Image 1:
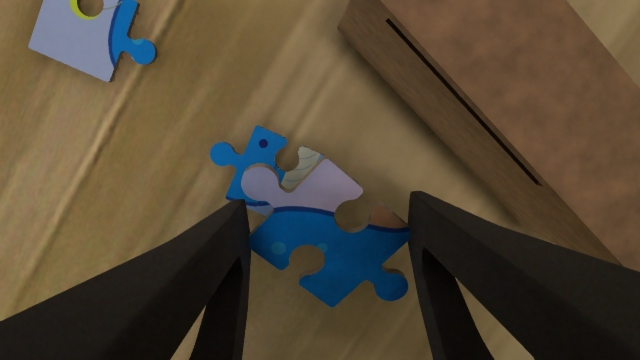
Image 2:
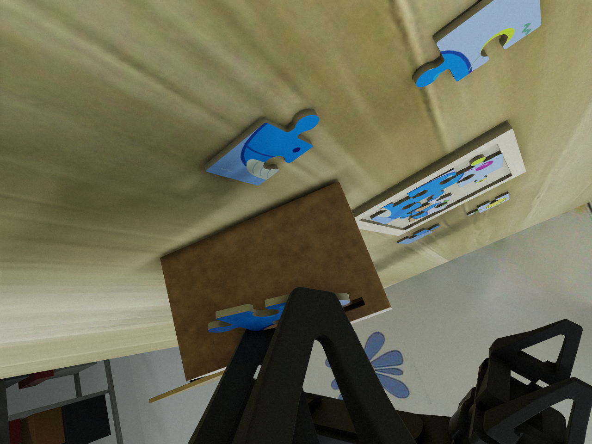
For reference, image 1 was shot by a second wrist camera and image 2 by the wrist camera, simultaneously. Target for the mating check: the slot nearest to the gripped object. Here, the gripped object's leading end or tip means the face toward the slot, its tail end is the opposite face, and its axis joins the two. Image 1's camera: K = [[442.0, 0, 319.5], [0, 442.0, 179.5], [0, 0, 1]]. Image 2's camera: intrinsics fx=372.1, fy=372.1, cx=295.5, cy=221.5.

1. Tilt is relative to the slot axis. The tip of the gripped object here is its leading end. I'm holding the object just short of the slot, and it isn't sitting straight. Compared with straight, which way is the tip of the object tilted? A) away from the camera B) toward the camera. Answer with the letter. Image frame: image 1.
B
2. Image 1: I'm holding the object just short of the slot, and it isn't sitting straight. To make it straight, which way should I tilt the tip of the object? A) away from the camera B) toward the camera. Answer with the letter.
A
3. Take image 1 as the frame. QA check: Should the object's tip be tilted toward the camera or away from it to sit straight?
The tip should be tilted 10° away from the camera.
